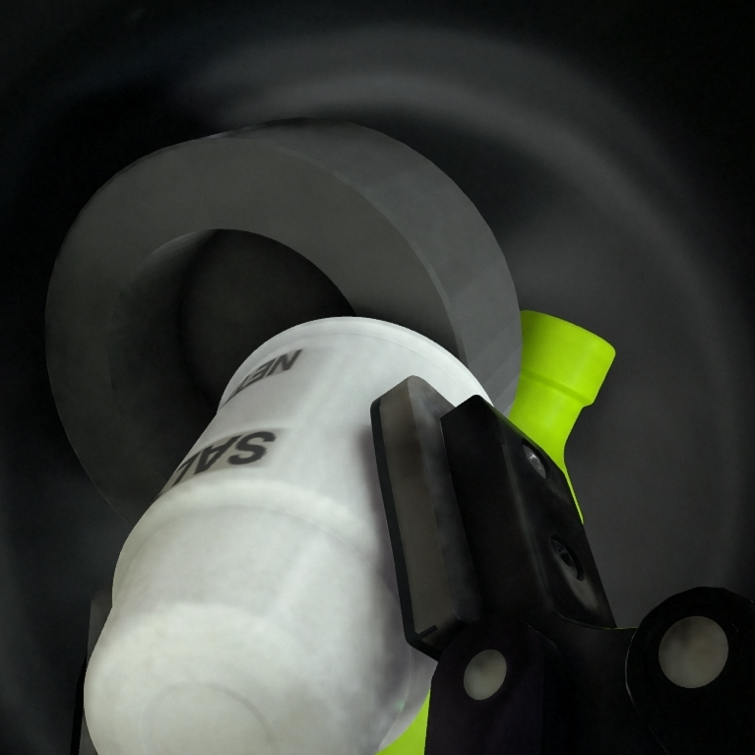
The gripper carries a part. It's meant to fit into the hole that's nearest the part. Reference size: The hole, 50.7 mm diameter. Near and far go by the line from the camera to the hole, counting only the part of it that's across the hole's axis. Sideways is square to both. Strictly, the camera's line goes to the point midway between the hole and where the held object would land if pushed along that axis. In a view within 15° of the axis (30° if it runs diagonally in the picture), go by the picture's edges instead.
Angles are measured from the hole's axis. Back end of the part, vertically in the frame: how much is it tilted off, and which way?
8°, down
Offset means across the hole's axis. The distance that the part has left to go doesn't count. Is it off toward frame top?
No
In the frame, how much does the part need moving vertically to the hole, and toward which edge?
22 mm, toward the top edge
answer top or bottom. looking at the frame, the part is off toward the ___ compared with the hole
bottom
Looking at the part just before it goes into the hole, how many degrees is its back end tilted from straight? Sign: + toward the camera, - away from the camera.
+6°
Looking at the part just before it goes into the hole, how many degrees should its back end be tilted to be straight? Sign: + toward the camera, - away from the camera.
-6°
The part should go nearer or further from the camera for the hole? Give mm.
Further, 13 mm.
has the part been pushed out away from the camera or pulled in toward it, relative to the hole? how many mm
pulled in toward the camera, 13 mm
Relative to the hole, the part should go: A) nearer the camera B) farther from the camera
B
